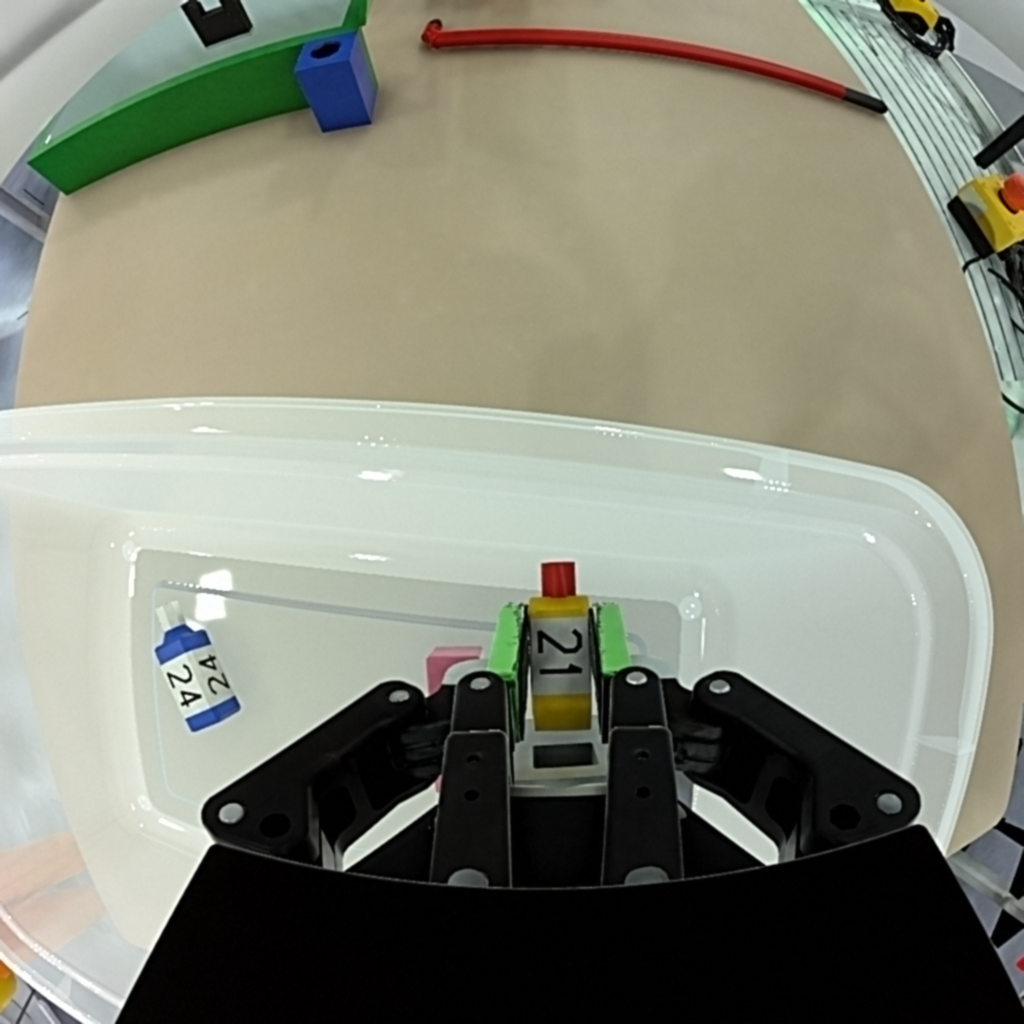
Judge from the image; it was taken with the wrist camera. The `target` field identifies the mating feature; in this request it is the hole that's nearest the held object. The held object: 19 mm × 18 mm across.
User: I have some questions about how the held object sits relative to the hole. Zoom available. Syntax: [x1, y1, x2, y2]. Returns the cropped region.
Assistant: [420, 470, 790, 840]
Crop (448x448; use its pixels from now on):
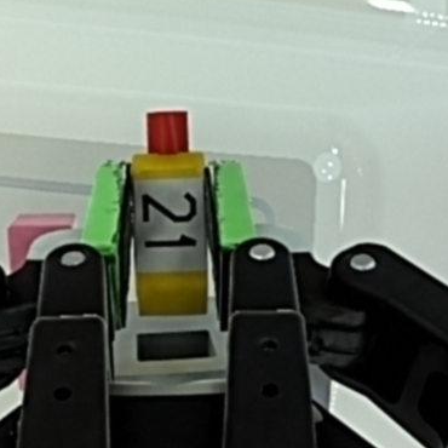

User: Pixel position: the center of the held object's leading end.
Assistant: (172, 315)

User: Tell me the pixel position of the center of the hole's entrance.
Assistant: (174, 345)

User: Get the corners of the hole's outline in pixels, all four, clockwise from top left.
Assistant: (136, 333), (208, 329), (217, 357), (137, 361)

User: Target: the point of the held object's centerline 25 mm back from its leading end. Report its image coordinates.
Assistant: (170, 226)

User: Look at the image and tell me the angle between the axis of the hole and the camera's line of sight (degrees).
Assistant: 66

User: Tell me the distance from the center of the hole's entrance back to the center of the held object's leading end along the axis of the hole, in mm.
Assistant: 6.4

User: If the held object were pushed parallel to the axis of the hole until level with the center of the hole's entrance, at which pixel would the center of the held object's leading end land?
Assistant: (173, 336)

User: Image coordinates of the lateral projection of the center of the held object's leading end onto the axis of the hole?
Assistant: (174, 323)

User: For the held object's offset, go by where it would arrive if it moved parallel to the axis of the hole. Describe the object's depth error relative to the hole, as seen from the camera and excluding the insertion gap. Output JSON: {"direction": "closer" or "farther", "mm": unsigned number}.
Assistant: {"direction": "farther", "mm": 5.8}

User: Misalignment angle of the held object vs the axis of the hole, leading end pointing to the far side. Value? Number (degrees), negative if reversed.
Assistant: -5

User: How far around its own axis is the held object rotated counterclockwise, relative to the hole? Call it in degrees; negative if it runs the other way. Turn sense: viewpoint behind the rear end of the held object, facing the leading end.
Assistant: -5

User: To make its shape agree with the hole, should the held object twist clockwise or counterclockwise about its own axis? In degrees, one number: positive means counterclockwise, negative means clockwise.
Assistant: +5

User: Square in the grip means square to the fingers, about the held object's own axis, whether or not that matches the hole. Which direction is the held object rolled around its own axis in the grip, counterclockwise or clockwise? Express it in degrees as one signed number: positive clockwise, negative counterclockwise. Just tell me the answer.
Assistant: +1

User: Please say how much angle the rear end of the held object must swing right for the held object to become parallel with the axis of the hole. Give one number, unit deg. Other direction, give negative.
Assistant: 0

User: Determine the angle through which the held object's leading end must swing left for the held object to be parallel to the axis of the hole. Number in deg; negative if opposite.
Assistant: 0

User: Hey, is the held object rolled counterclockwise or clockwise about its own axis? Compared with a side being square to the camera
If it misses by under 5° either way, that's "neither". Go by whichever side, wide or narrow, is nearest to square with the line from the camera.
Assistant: neither
